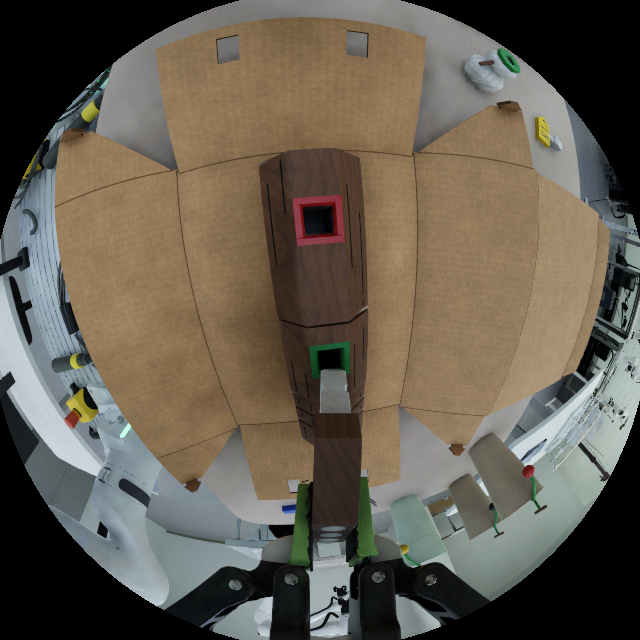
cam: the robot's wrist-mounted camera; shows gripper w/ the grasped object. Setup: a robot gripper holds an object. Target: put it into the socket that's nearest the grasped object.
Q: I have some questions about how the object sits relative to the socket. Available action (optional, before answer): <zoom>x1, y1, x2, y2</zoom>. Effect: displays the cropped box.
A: <zoom>270, 320, 420, 470</zoom>
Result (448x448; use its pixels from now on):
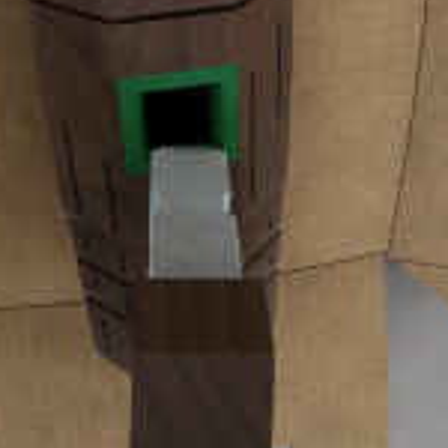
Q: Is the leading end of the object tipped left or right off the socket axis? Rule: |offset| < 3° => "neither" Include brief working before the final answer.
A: Leading end at x=186, y=166
50 mm back along its center line: x=199, y=422
If it were straight, that would be at x=255, y=415
The difference has a component of 55.4 px left
At about 8.62 px/mm, that's 55.4 / 8.62 = 6.4 mm
Its back end leans asin(6.4 / 50) = 7° that way, so its leading end points right
Answer: right
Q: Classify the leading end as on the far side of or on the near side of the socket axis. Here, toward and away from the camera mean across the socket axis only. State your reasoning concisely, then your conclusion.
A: Leading end at x=186, y=166, socket at x=180, y=122
Gap along the axis ≈ 7.5 mm
Pushed straight in, it lands at x=179, y=141
Its miss has a component of 18.1 px to the far side
Scale that way ≈ 4.52 px/mm
Offset = 18.1 / 4.52 = 4.0 mm
Answer: far side
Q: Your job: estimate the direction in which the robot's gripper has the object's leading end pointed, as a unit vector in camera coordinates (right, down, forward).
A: [0.01, -0.41, 0.91]
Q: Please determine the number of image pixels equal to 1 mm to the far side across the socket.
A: 4.6
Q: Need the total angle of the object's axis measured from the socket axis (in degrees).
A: 7°
